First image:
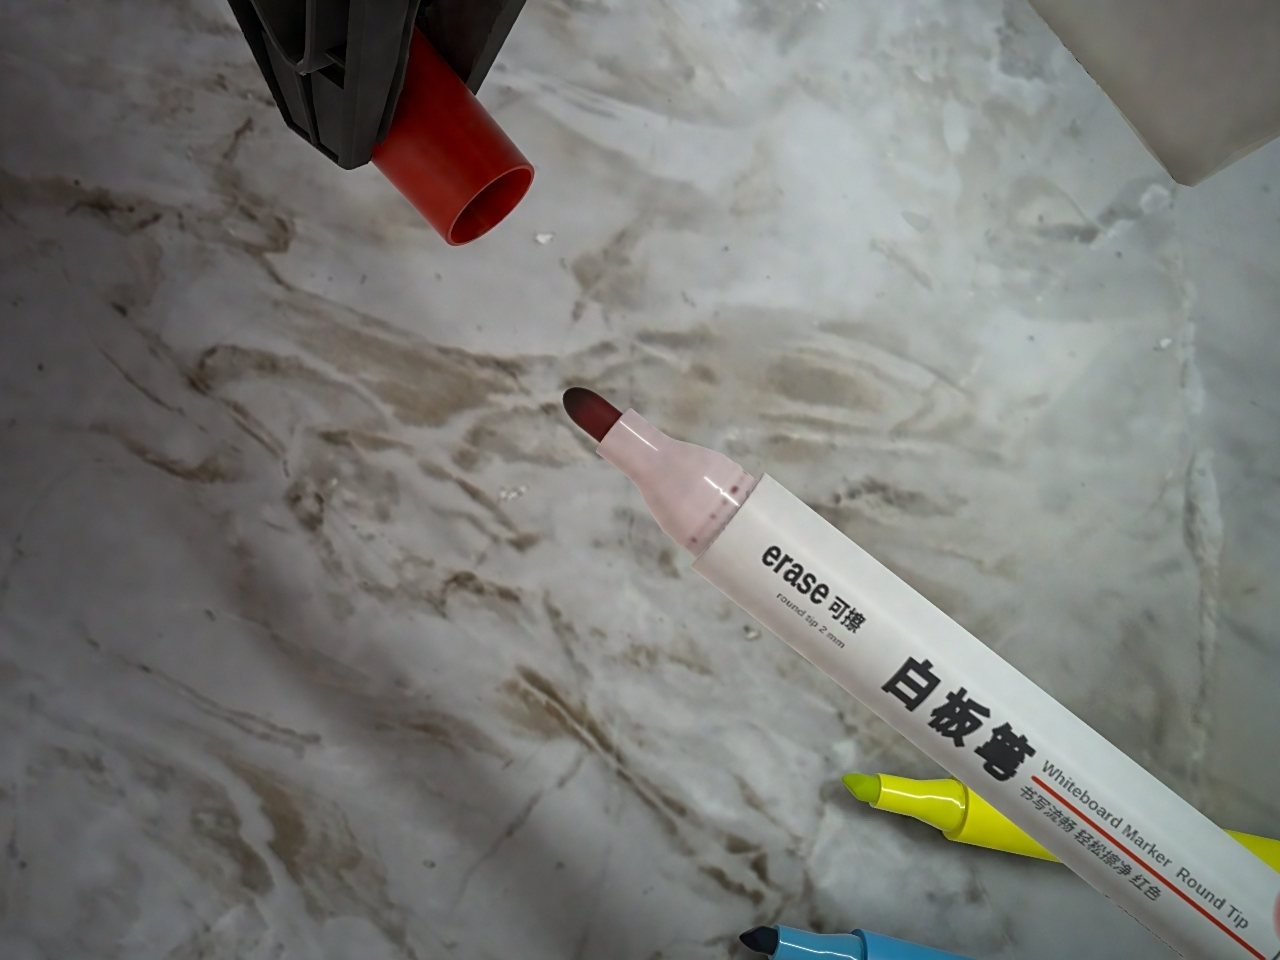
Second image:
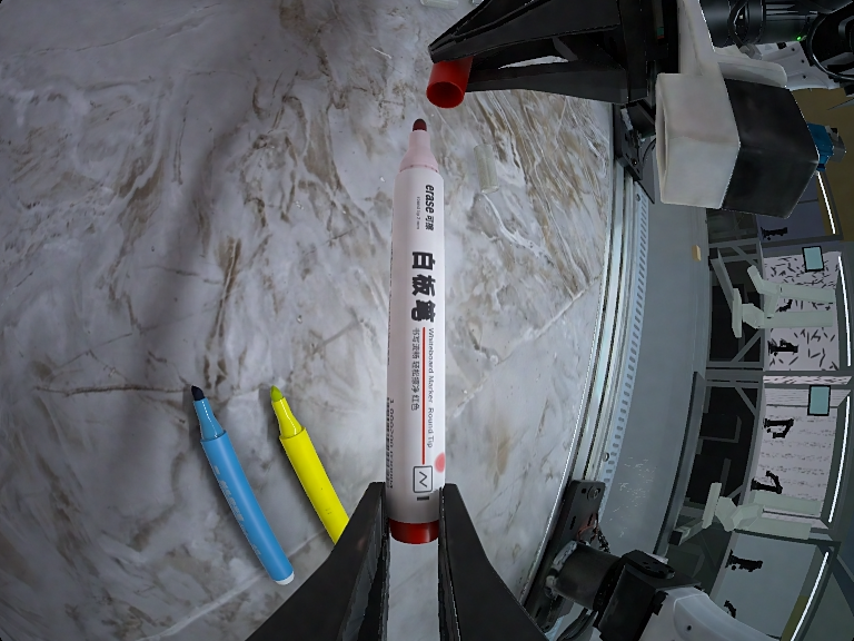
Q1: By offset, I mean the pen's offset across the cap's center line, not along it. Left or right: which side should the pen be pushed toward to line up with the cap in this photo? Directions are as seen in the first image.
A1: right

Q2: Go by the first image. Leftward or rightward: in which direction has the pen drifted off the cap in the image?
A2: Leftward

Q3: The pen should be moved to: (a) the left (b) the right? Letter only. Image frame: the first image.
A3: b

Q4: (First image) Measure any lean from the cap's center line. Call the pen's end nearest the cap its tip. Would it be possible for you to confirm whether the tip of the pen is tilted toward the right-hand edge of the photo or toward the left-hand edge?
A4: It is tilted toward the left-hand edge.

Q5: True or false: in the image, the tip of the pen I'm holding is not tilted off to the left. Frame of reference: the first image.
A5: False

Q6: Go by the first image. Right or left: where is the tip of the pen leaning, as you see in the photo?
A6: left

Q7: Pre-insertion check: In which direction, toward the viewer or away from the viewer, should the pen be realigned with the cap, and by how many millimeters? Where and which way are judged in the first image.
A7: Away from the viewer, 5 mm

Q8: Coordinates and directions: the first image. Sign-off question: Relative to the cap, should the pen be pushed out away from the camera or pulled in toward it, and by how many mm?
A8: Out away from the camera, 5 mm
